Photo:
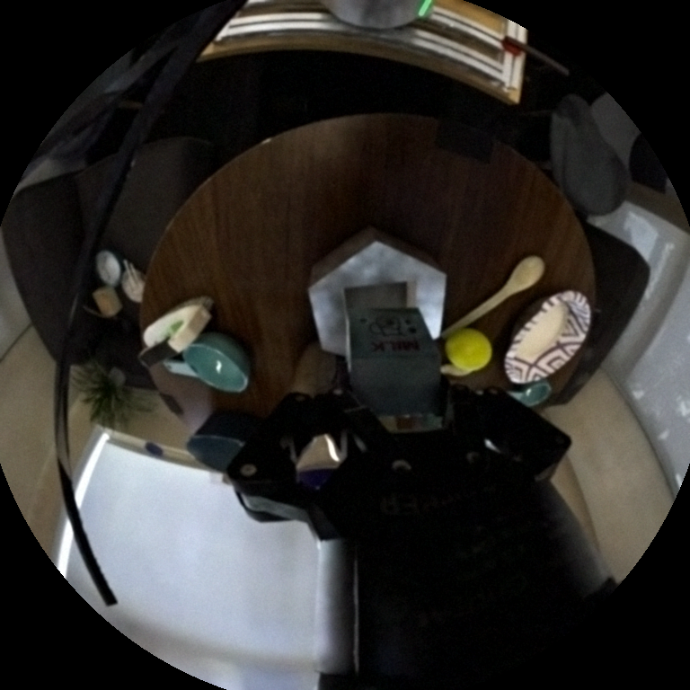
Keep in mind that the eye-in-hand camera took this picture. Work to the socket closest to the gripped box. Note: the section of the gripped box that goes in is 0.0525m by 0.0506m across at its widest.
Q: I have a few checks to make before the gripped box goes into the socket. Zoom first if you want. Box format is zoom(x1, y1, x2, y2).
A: zoom(290, 240, 490, 440)
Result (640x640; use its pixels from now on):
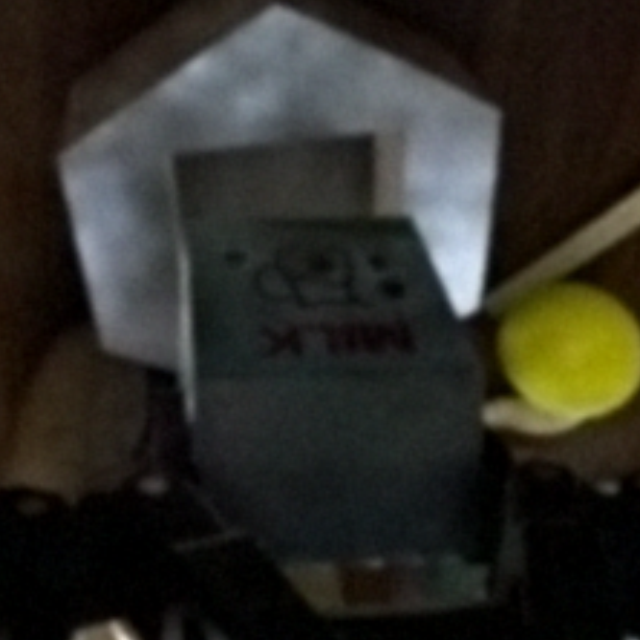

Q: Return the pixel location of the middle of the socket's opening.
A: (291, 238)

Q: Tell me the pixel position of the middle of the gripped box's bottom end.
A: (289, 301)

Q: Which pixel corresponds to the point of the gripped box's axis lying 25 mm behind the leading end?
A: (305, 372)

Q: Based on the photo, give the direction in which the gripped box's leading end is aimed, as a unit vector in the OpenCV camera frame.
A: [-0.03, -0.65, 0.76]

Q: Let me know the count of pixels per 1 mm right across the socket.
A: 3.9

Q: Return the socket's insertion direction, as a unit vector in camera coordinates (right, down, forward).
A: [-0.03, -0.66, 0.75]

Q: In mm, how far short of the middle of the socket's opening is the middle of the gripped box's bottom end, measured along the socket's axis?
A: 19 mm

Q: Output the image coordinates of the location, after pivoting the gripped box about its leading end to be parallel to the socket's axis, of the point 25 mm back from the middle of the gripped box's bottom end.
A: (305, 373)

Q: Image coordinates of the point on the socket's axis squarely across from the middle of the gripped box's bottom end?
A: (302, 282)

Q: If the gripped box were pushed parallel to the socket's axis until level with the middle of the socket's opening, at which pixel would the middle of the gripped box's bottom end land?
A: (279, 256)

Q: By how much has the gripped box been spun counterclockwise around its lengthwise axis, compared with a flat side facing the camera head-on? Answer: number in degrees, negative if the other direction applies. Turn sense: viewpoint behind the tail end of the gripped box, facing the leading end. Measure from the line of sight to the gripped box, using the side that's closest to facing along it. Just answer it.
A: -15

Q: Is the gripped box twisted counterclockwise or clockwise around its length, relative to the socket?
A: clockwise

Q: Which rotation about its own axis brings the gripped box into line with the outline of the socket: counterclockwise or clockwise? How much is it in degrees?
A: 7° counterclockwise

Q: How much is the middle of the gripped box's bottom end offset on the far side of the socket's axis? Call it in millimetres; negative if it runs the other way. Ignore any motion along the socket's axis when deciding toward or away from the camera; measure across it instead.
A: 5

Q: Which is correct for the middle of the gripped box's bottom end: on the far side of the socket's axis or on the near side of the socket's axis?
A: far side
